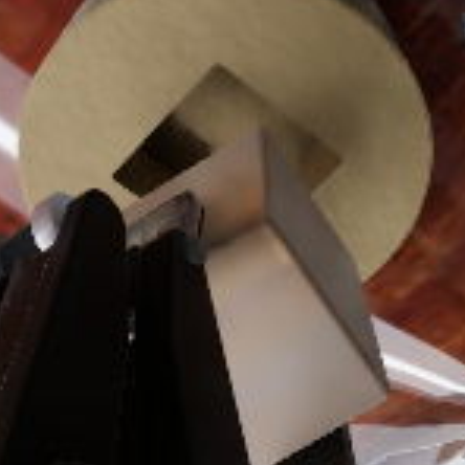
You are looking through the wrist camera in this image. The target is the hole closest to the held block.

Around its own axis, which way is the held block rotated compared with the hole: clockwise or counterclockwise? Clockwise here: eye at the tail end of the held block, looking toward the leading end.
Clockwise

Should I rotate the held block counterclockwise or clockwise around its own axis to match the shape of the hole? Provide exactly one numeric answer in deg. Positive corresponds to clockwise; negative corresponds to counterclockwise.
-17

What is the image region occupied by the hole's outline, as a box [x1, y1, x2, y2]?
[109, 61, 345, 264]

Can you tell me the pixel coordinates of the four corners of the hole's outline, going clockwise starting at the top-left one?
x=217, y=61, x=345, y=160, x=237, y=264, x=109, y=177

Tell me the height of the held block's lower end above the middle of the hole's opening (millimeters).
26 mm

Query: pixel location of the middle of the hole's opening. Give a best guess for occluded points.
x=228, y=168

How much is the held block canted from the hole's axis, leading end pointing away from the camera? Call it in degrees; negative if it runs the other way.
+9

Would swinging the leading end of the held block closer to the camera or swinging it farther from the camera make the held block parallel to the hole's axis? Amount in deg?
Closer, 9°

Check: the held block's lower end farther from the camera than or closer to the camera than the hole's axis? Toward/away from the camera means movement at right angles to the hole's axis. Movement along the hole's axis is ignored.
Farther

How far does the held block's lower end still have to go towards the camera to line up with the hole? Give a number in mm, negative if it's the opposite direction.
+9

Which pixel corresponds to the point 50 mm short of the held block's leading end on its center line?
x=231, y=346

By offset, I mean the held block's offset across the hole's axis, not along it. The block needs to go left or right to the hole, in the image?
Left

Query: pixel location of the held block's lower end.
x=234, y=239

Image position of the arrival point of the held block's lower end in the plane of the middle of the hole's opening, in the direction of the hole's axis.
x=236, y=190
